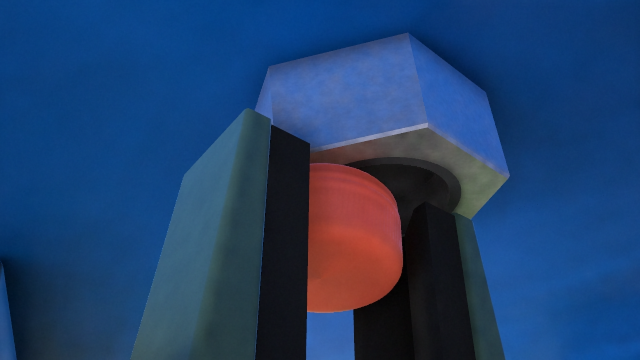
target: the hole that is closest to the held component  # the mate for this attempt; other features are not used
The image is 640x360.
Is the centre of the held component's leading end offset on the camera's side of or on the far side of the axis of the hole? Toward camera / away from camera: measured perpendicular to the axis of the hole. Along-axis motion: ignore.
camera's side
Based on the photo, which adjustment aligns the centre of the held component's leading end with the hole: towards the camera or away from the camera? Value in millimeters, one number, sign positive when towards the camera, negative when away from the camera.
-8.1
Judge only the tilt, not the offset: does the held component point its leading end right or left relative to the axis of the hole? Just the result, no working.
right
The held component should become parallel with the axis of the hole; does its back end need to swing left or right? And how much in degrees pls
right, 6°
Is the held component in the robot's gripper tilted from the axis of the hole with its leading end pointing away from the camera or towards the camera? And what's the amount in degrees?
away, 8°
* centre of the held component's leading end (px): (322, 209)
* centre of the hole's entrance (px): (374, 206)
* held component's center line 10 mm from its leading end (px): (321, 254)
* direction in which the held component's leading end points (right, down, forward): [0.02, -0.77, 0.64]
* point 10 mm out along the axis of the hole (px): (381, 251)
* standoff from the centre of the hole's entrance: 3.7 mm
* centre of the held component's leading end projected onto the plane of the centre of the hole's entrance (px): (321, 192)
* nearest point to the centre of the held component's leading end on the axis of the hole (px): (377, 222)
